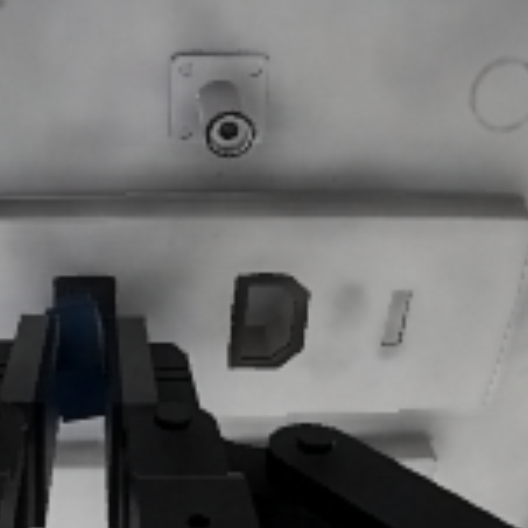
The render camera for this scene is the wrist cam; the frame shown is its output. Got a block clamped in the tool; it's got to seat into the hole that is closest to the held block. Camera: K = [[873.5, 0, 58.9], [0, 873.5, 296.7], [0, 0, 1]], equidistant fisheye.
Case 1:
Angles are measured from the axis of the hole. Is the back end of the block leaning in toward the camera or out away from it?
toward
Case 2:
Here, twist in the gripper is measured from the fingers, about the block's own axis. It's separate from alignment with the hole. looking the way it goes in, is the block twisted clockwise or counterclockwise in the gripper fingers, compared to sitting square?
counterclockwise
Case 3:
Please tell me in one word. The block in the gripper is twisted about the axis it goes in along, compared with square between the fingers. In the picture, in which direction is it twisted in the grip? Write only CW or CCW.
CCW
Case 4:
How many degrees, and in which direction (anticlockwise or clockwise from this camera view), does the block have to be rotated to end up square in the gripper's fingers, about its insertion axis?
13°, clockwise
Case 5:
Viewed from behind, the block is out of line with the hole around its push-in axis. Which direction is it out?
Counterclockwise
